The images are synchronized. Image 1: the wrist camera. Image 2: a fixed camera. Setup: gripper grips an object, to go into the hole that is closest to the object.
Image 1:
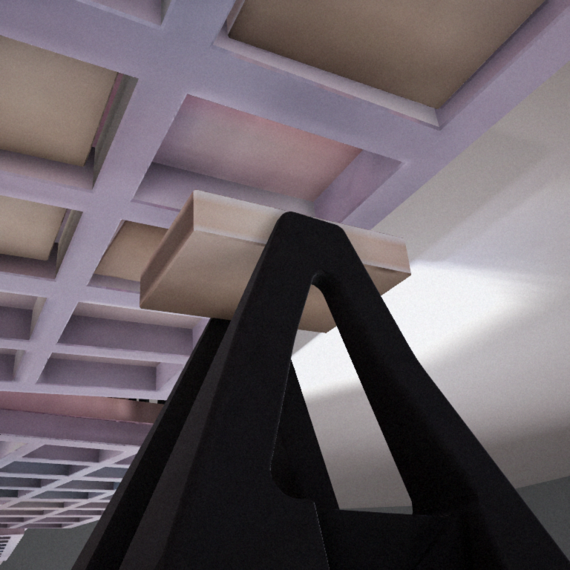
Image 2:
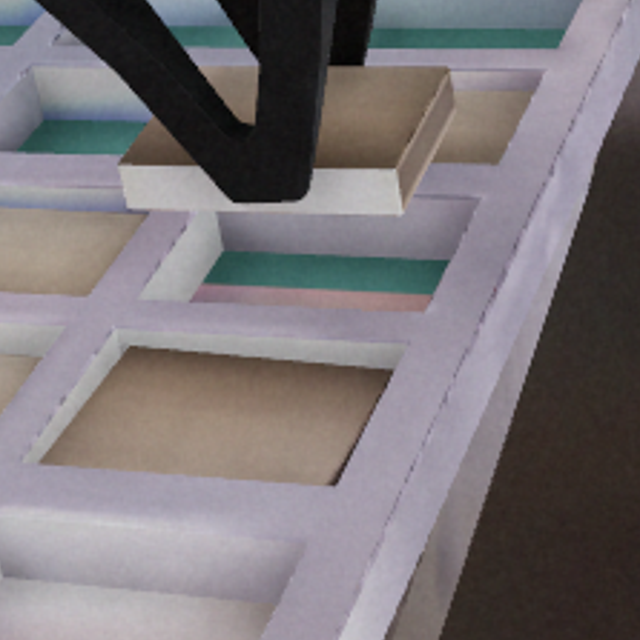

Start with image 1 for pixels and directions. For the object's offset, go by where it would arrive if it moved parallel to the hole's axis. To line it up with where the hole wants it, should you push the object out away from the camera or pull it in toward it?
Pull in
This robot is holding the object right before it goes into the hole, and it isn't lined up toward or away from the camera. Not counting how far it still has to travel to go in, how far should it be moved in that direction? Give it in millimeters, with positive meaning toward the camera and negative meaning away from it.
+2.0 mm
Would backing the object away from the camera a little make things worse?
Yes
